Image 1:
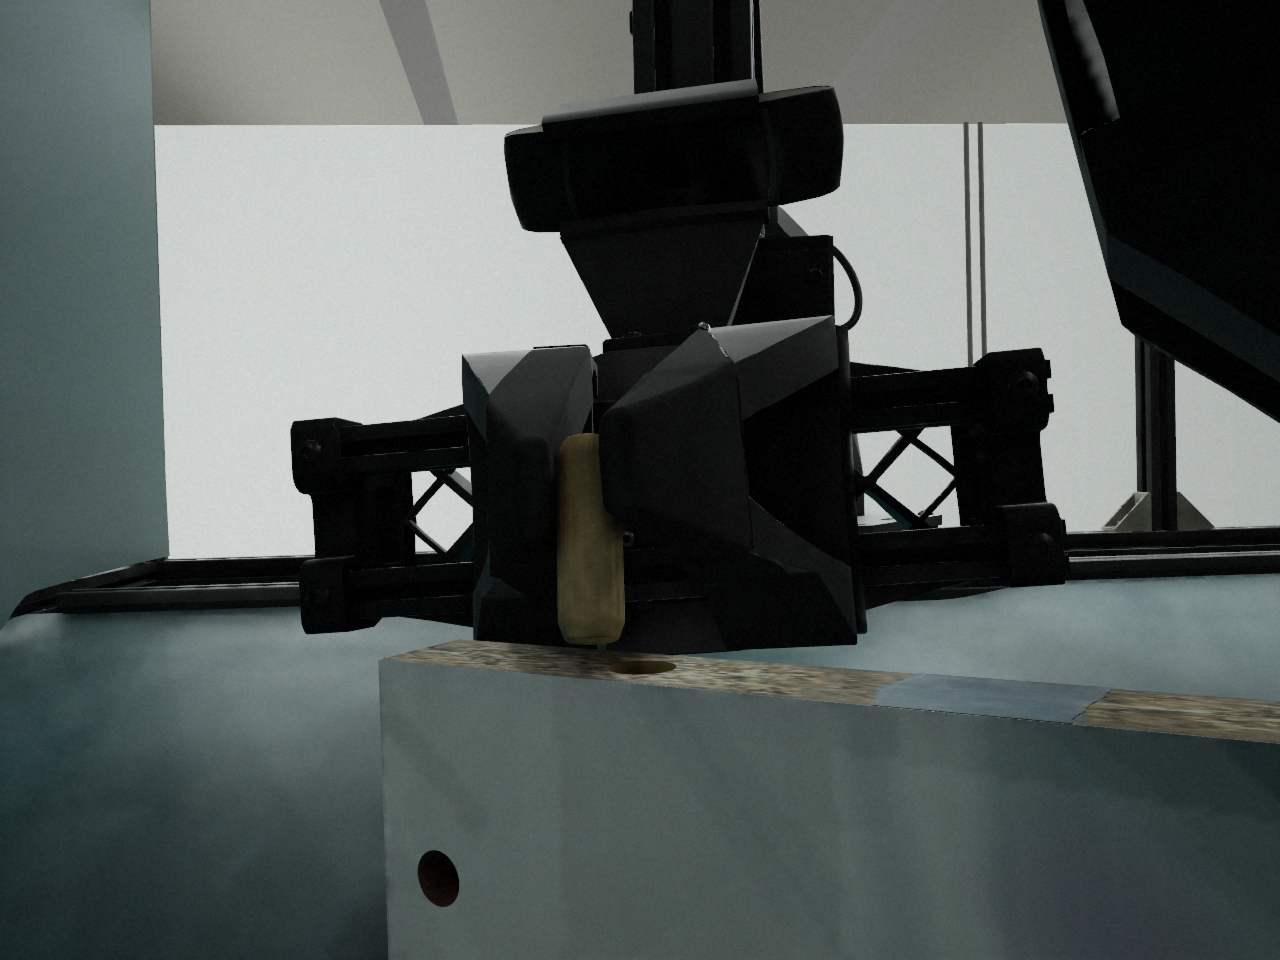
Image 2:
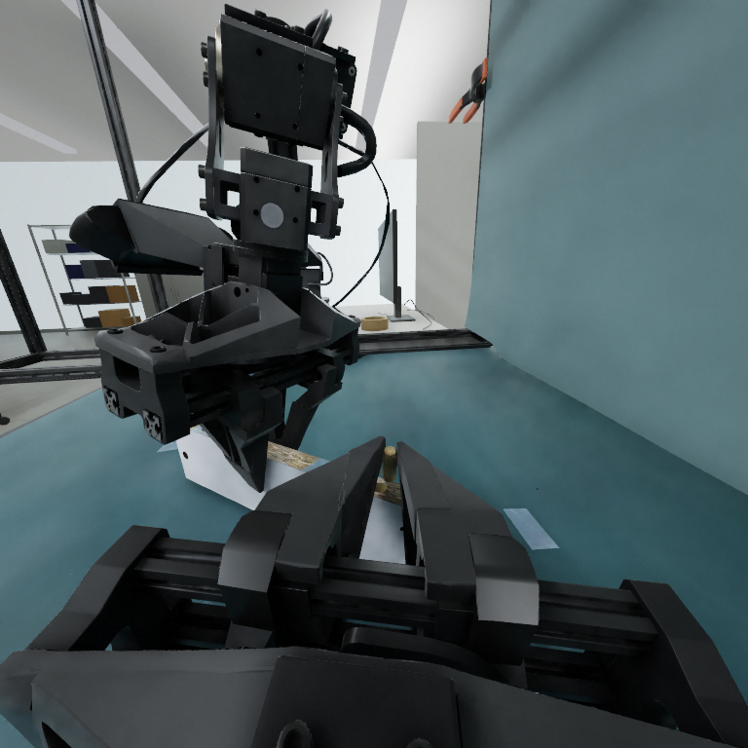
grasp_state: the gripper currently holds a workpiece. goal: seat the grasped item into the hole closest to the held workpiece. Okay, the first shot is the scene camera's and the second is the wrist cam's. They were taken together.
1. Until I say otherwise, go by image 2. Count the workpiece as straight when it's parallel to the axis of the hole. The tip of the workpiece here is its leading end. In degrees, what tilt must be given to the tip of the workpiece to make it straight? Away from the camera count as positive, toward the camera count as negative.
-20°
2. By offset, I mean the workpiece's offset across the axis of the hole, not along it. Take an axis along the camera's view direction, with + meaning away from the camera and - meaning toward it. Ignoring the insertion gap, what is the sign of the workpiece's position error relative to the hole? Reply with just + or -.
+
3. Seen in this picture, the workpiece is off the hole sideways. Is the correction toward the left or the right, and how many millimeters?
Toward the left, 5.6 mm
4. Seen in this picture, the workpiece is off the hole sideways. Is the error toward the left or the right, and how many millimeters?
Toward the right, 5.6 mm
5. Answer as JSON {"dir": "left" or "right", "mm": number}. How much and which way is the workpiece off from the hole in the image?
{"dir": "right", "mm": 5.6}
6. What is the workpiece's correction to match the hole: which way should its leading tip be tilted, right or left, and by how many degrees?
Right, 2 degrees
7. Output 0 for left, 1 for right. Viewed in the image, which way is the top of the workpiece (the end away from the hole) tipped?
1
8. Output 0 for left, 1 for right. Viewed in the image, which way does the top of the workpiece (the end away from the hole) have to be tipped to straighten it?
0
